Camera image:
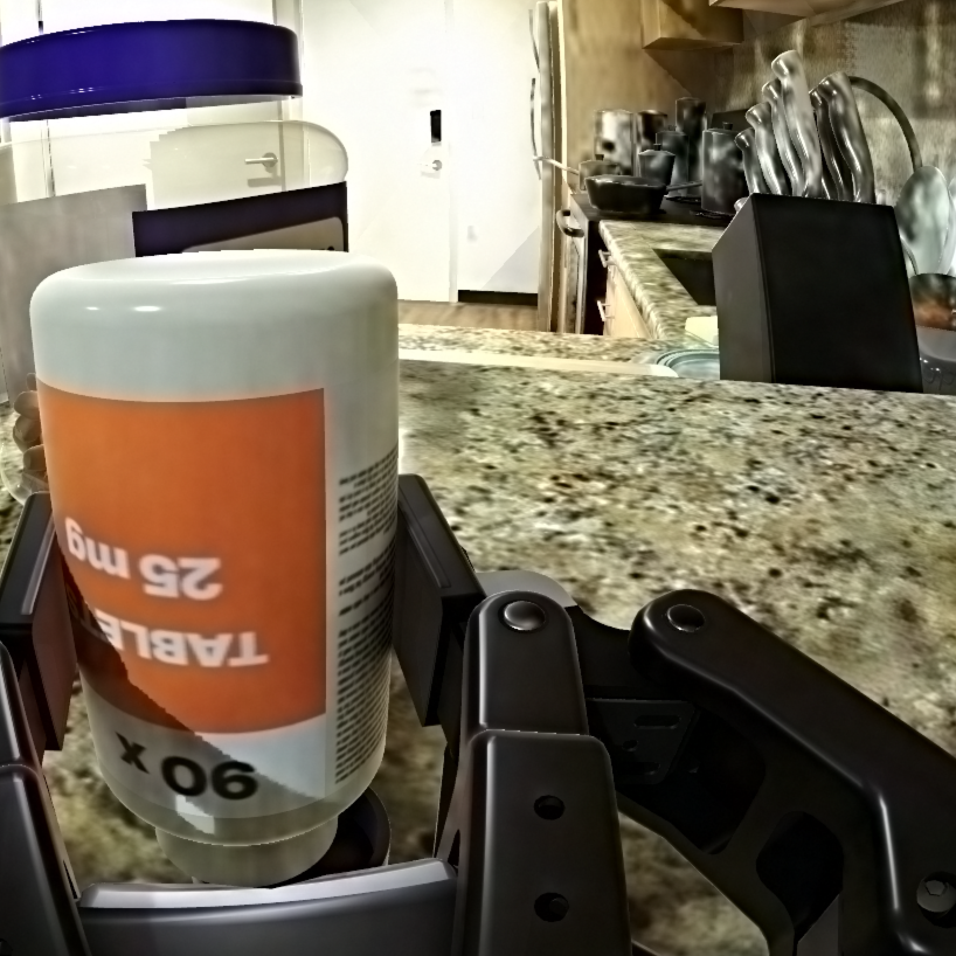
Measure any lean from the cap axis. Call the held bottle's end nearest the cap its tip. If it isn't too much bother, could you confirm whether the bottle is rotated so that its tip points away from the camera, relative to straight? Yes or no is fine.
No
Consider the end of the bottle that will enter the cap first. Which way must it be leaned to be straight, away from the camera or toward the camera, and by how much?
Away from the camera, 5°
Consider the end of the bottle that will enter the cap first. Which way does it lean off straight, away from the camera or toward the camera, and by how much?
Toward the camera, 5°
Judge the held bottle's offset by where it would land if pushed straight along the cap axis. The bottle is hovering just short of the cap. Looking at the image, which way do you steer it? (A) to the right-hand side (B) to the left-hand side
A
